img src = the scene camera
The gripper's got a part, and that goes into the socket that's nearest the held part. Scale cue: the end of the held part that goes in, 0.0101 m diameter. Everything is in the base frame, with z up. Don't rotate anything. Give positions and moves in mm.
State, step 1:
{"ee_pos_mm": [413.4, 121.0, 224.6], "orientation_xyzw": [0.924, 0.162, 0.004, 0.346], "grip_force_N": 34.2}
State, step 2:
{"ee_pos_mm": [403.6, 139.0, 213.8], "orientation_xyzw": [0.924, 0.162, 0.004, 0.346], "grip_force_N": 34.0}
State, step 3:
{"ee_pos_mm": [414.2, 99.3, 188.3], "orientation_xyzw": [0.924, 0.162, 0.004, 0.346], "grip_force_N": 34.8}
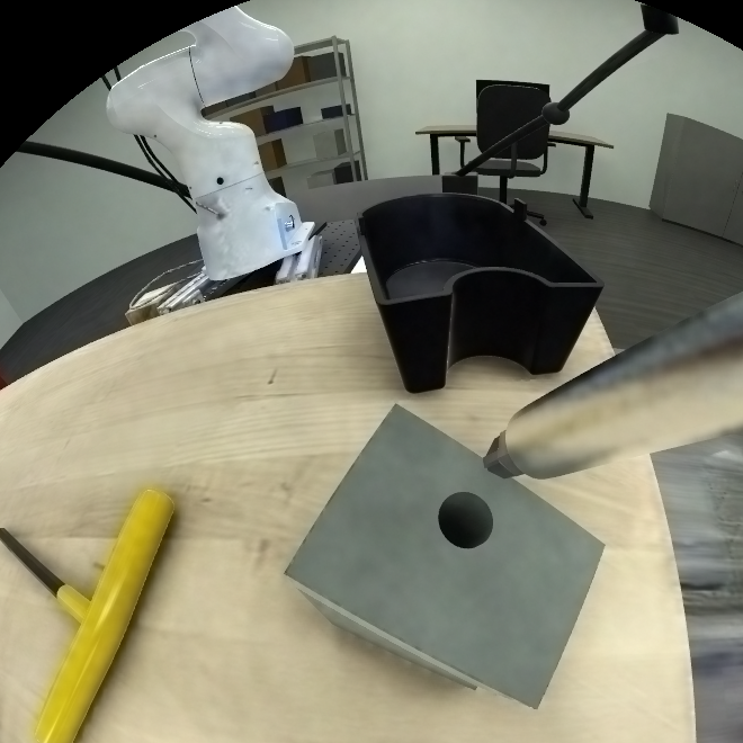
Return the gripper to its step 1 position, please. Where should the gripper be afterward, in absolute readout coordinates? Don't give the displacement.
[413.4, 121.0, 224.6]
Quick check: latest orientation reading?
[0.924, 0.162, 0.004, 0.346]
